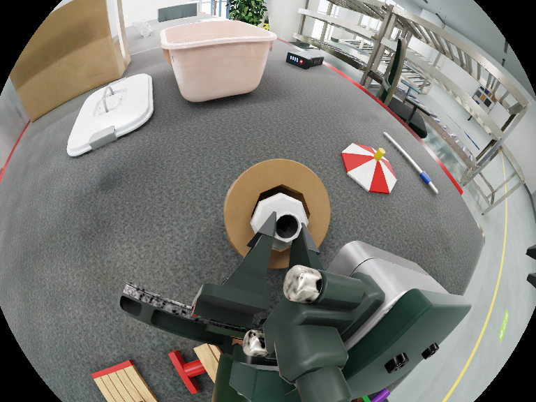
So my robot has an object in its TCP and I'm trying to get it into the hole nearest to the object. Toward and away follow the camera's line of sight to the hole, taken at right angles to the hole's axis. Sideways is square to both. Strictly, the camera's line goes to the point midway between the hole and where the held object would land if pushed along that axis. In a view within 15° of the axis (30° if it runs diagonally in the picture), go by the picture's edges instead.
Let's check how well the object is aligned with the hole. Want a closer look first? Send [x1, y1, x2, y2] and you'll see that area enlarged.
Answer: [220, 160, 350, 290]
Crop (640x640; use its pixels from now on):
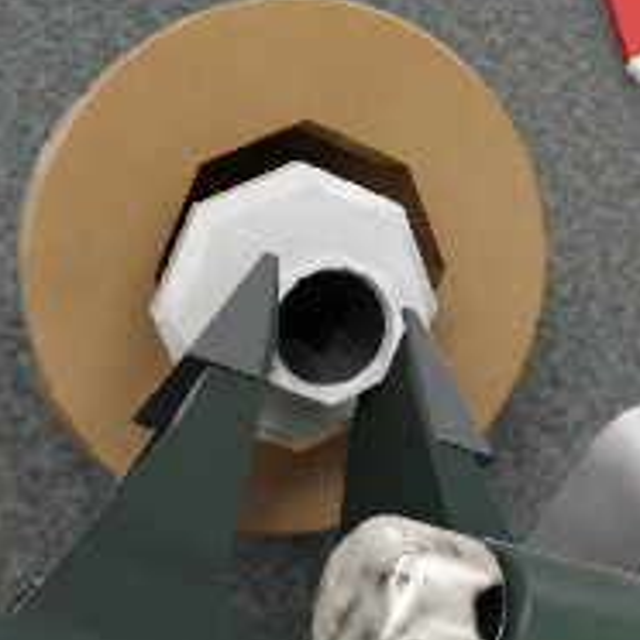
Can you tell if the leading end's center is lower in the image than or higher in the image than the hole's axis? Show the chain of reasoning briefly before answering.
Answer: Leading end at (291, 305), hole at (306, 273)
Gap along the axis ≈ 3.3 mm
Pushed straight in, it lands at (286, 302)
Its miss has a component of 35.2 px toward the bottom of the picture
Scale that way ≈ 5.64 px/mm
Offset = 35.2 / 5.64 = 6.2 mm
Answer: Lower
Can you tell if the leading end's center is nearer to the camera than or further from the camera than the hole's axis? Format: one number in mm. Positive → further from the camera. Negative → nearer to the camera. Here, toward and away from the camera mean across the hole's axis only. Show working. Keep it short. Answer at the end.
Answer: Leading end at (291, 305), hole at (306, 273)
Gap along the axis ≈ 3.3 mm
Pushed straight in, it lands at (286, 302)
Its miss has a component of 7.5 px nearer to the camera
Scale that way ≈ 5.35 px/mm
Offset = 7.5 / 5.35 = 1.4 mm
Answer: -1.4
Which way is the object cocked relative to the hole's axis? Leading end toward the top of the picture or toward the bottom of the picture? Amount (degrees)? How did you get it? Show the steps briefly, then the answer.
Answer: Leading end at (291, 305)
20 mm back along its center line: (327, 327)
If it were straight, that would be at (330, 323)
The difference has a component of 4.2 px toward the bottom of the picture
At about 6.48 px/mm, that's 4.2 / 6.48 = 0.6 mm
Its tail end leans asin(0.6 / 20) = 2° that way, so its leading end points toward the top of the picture
Answer: Up, 2°
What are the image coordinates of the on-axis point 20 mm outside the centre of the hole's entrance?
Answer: (346, 287)
